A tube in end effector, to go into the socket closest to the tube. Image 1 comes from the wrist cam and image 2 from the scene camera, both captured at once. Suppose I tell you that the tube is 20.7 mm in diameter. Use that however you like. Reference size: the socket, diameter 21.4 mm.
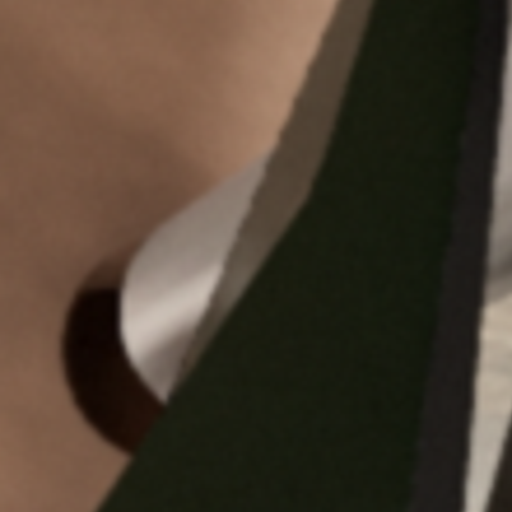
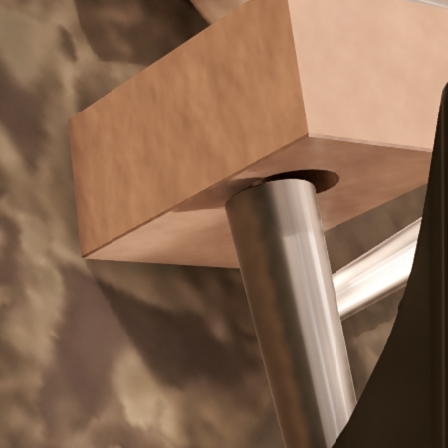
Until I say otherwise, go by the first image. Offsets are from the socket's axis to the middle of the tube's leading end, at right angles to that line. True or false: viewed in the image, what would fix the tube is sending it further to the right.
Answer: False
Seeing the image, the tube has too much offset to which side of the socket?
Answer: The right
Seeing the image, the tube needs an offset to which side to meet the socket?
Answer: The left
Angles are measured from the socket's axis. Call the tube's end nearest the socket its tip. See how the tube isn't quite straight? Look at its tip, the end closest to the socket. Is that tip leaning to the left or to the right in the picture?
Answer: Right
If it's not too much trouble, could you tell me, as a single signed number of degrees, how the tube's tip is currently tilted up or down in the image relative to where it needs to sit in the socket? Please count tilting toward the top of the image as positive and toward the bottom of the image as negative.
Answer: +3°
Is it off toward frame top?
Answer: Yes
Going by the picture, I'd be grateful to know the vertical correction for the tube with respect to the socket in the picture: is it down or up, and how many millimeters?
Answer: Down, 3.4 mm
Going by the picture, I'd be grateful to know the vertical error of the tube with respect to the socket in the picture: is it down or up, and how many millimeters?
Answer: Up, 3.4 mm
